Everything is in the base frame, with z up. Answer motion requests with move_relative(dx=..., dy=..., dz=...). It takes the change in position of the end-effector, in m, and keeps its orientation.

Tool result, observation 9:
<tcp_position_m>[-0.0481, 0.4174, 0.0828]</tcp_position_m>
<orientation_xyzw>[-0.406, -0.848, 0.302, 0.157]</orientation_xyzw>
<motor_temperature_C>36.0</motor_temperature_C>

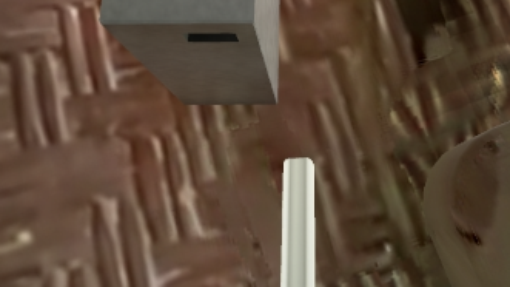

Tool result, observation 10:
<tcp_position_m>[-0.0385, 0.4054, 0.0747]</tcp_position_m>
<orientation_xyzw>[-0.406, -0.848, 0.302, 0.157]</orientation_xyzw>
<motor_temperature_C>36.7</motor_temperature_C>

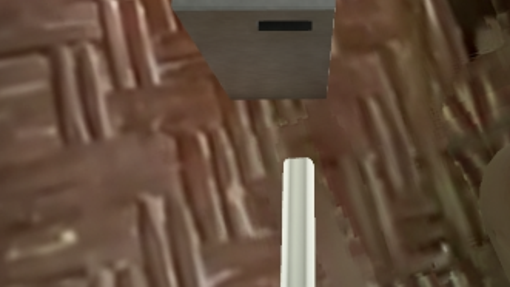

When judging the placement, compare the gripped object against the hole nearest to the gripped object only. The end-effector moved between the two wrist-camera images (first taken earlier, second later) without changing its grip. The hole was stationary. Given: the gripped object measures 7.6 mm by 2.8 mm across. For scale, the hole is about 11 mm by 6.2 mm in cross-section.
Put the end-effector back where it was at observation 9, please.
move_relative(dx=-0.0096, dy=0.0120, dz=0.0081)
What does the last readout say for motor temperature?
36.7 C
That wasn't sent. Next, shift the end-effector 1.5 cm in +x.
move_relative(dx=0.0150, dy=0.0000, dz=0.0000)
